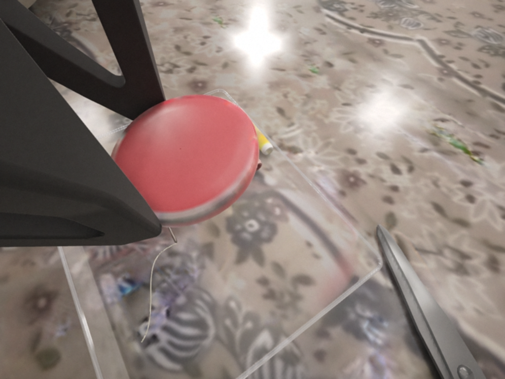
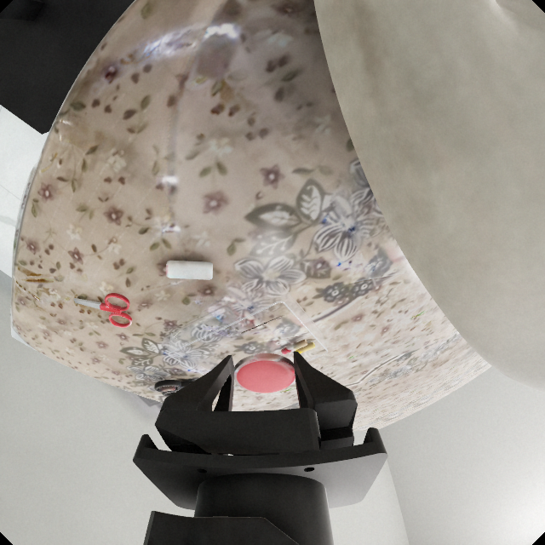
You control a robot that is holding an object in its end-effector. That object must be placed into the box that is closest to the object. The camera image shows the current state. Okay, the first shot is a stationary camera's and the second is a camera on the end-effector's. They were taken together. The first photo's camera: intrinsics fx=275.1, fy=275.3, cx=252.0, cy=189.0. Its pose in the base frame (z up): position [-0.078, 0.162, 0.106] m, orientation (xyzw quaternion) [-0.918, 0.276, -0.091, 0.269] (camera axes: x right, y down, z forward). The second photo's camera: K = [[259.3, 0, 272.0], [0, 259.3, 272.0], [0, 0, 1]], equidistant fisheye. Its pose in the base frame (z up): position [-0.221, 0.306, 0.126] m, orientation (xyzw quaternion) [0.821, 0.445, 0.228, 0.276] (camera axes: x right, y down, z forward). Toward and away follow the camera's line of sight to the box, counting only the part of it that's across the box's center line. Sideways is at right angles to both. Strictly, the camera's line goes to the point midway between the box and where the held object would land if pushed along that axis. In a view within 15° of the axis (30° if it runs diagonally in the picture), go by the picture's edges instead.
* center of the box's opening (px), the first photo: [192, 207]
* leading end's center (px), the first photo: [186, 158]
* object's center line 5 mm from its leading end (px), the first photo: [181, 149]
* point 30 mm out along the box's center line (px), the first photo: [173, 151]
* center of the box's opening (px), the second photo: [250, 355]
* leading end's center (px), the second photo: [264, 371]
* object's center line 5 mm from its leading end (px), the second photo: [265, 377]
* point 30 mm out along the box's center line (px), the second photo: [254, 390]
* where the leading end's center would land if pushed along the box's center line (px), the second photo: [262, 354]
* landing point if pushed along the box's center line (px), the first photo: [194, 185]

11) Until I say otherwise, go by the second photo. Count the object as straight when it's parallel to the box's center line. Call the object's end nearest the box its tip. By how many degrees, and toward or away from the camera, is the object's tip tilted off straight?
9 degrees, away from the camera.

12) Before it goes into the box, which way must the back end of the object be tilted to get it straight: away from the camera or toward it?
The back end must be tilted 9° away from the camera.

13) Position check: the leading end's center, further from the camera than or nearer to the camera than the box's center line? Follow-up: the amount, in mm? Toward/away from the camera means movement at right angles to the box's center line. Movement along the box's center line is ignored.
0.3 mm further

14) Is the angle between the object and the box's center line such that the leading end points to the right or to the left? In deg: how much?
4 degrees right

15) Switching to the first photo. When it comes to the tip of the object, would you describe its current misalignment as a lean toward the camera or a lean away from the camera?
Away

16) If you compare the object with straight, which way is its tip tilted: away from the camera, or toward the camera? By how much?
Away from the camera, 2 degrees
